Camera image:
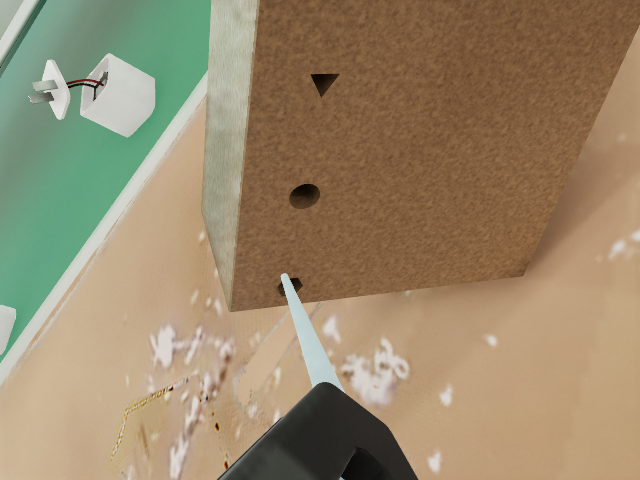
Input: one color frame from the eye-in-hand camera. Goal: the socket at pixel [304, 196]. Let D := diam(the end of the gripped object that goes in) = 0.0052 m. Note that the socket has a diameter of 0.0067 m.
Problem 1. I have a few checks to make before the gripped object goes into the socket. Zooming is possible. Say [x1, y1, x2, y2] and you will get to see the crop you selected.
[140, 170, 430, 460]
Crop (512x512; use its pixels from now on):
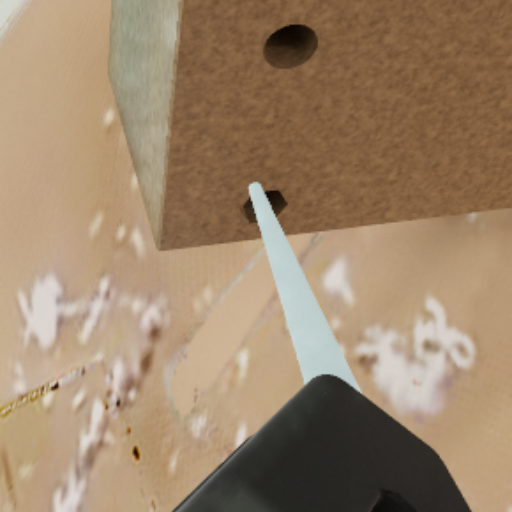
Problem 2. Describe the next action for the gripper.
Move the gripped object 9.9 mm to the right and 4.5 mm nearer to the camera. Then guide it straight in.
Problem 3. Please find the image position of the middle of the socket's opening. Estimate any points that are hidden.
(290,46)
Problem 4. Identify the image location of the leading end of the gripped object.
(254,186)
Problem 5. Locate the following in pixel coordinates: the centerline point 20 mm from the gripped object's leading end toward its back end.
(306,322)
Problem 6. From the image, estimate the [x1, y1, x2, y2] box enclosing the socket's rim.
[263, 24, 318, 69]
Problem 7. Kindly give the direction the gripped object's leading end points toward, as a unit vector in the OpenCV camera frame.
[-0.30, -0.65, 0.70]
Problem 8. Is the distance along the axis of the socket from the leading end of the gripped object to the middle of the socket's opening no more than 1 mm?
No
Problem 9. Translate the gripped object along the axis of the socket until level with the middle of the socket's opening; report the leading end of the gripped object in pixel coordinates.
(223,103)
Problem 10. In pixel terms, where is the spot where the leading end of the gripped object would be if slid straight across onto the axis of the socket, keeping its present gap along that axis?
(326,128)
